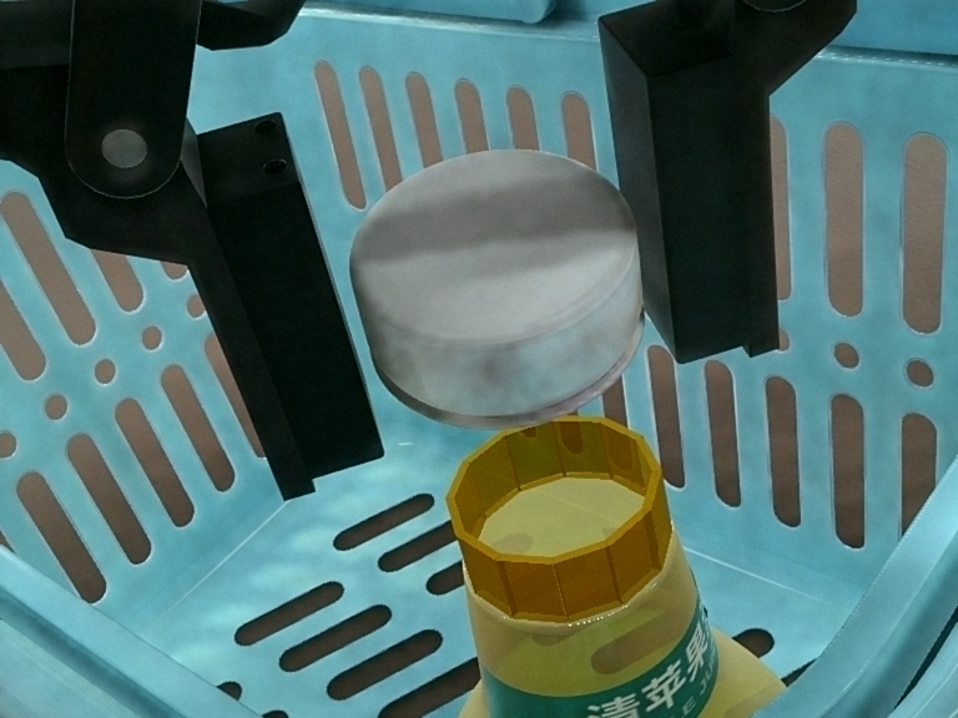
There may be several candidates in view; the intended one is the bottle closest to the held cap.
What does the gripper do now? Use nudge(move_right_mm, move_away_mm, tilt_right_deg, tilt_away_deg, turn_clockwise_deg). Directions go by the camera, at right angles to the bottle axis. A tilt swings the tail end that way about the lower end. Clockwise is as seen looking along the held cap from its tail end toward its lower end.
nudge(0.9, -4.2, -3, 12, 0)
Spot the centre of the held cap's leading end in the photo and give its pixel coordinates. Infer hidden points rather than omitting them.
[505, 325]
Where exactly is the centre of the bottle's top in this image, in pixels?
[552, 484]
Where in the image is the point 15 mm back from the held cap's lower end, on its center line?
[491, 247]
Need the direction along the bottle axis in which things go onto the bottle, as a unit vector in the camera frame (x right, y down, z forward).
[0.22, 0.79, 0.57]
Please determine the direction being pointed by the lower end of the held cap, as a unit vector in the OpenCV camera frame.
[0.14, 0.67, 0.73]
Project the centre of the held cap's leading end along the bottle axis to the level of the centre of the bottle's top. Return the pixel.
[542, 468]
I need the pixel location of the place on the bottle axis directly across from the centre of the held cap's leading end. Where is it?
[515, 339]
